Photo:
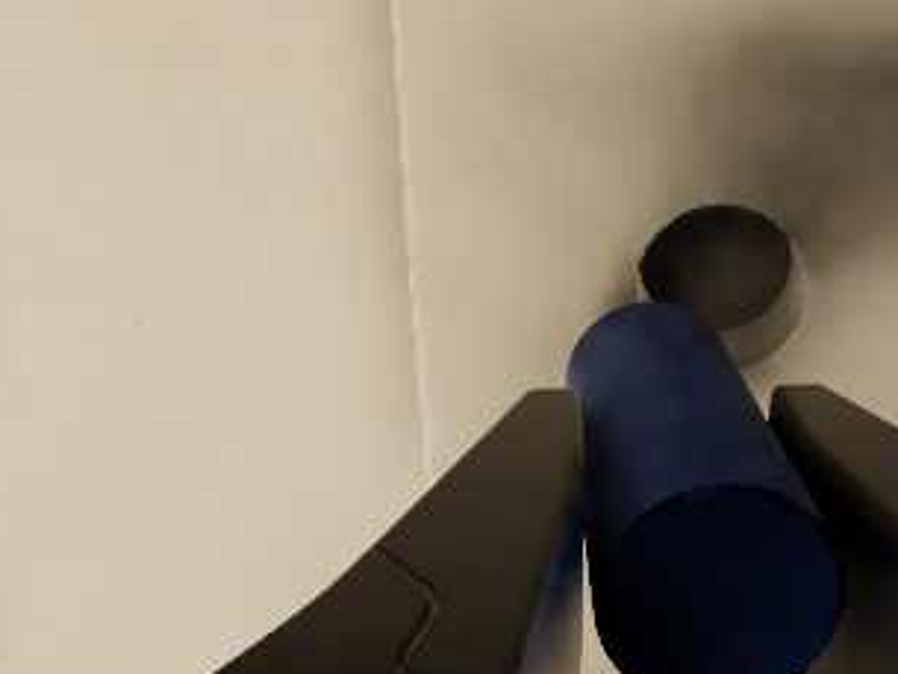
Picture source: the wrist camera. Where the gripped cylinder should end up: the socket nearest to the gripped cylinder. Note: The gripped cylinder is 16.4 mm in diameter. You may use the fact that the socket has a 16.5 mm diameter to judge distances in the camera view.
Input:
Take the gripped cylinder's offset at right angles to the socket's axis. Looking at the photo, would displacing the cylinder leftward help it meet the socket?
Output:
No

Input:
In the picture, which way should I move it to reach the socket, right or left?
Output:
right

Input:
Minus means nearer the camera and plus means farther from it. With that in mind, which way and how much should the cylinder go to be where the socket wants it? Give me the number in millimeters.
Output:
-8.2 mm

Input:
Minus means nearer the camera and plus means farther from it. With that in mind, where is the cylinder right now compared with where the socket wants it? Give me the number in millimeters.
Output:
+8.2 mm

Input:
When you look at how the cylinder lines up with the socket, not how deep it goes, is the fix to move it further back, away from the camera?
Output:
No

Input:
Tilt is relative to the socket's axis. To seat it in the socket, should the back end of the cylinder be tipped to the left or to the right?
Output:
left

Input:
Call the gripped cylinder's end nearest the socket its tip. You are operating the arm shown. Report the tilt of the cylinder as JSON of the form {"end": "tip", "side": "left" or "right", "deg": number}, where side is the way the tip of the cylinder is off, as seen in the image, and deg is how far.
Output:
{"end": "tip", "side": "left", "deg": 6}

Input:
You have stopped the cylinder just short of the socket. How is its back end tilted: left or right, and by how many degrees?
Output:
Right, 6°
